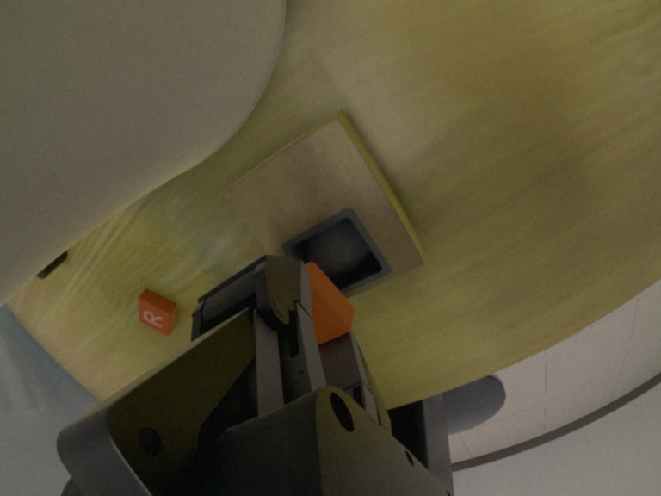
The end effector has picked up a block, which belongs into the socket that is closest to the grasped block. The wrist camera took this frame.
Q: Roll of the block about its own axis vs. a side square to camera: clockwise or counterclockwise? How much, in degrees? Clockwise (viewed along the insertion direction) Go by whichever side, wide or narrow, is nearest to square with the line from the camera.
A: Clockwise, 31°
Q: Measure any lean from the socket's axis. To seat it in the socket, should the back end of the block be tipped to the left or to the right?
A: right
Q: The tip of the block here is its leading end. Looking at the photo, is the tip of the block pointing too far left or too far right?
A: It's pointing too far right.
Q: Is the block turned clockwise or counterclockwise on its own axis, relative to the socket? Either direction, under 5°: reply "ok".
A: Counterclockwise
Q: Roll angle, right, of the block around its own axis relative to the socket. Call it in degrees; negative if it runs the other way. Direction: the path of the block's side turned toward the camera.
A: -7
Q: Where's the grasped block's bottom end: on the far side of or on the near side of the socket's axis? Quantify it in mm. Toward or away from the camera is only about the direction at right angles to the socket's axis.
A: Far side, 11.2 mm
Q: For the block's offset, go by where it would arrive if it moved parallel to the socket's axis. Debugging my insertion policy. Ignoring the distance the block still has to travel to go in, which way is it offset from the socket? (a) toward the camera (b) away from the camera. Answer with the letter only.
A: b
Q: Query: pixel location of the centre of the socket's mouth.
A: (336, 259)
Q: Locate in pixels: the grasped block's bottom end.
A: (310, 299)
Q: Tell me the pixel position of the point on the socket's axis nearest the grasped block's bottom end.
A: (332, 284)
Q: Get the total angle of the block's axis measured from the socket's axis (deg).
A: 6°
